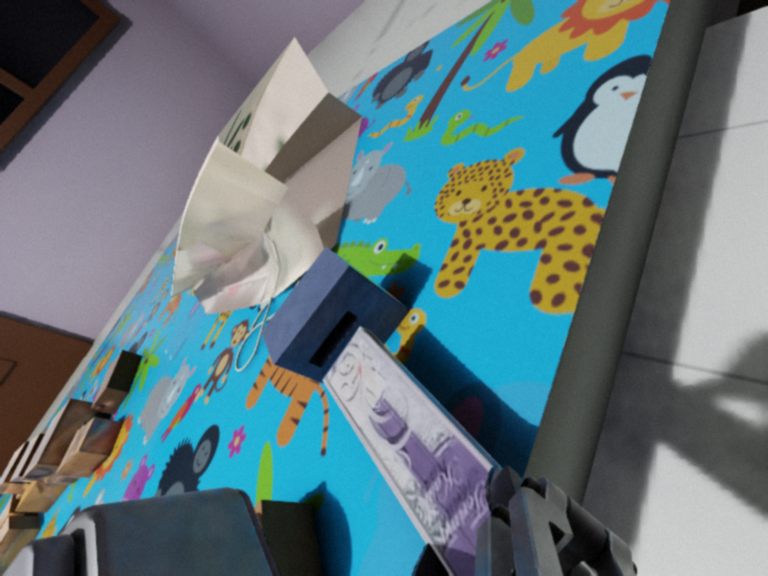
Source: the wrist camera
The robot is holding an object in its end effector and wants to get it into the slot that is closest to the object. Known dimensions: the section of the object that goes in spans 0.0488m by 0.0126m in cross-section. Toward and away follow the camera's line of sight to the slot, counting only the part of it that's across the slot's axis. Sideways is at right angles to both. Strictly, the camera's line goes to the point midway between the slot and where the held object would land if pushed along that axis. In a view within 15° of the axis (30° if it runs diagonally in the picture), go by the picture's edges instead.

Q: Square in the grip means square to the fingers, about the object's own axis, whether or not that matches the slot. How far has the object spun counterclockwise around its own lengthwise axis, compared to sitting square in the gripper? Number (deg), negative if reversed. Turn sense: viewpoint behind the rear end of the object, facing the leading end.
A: 1
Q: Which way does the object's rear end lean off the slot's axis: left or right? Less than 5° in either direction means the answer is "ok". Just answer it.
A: ok
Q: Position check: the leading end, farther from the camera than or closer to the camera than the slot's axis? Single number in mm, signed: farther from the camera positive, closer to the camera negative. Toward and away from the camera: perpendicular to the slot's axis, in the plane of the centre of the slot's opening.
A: 0
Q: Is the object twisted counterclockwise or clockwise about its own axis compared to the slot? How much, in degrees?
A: Counterclockwise, 3°
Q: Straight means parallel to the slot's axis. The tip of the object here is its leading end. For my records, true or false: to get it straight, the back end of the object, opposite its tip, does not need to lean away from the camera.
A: True
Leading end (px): (345, 354)
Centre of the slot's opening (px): (334, 339)
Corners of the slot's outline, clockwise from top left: (347, 310), (360, 318), (321, 368), (307, 362)
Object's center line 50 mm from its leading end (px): (382, 401)
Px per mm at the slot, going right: 1.3
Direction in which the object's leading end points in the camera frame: [-0.55, -0.44, 0.71]
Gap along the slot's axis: 23 mm
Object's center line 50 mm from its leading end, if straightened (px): (377, 399)
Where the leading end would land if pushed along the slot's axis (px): (334, 339)
